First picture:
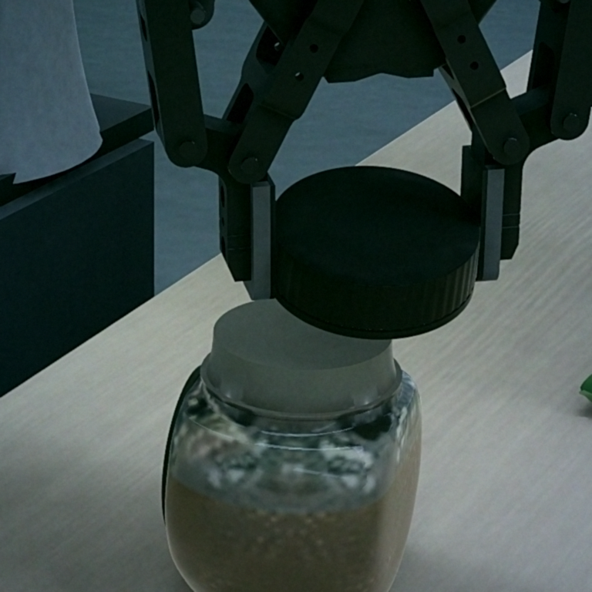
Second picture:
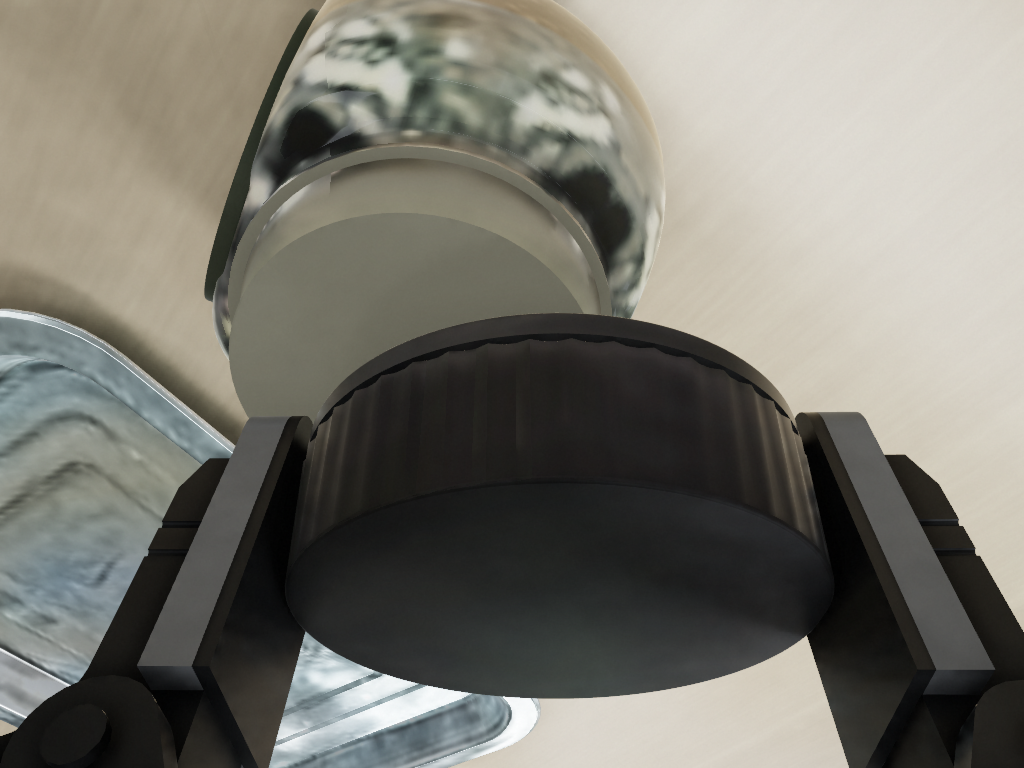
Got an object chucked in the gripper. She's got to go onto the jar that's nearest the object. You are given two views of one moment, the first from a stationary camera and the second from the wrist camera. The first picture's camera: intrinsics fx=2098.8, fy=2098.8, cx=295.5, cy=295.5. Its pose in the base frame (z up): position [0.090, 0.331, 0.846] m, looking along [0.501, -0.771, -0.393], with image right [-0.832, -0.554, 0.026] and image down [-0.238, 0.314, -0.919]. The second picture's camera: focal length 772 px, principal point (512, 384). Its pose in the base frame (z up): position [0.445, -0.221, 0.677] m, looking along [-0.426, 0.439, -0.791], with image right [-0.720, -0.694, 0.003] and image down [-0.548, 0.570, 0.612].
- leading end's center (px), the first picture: (369, 275)
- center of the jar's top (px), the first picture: (303, 331)
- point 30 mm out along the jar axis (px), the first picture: (305, 240)
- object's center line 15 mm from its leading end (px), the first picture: (373, 235)
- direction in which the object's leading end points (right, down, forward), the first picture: [-0.05, 0.80, 0.60]
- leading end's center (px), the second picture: (551, 476)
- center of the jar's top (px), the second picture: (415, 381)
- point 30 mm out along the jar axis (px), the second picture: (391, 534)
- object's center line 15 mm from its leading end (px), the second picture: (553, 582)
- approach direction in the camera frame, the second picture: [0.00, -0.61, 0.79]
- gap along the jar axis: 18.3 mm
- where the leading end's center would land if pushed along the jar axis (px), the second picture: (545, 391)
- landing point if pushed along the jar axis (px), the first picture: (367, 330)

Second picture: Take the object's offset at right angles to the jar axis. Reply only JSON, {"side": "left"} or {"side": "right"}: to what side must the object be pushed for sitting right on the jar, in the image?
{"side": "left"}

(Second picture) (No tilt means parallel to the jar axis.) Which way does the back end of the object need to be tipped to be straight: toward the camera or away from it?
The back end needs to be tipped toward the camera.
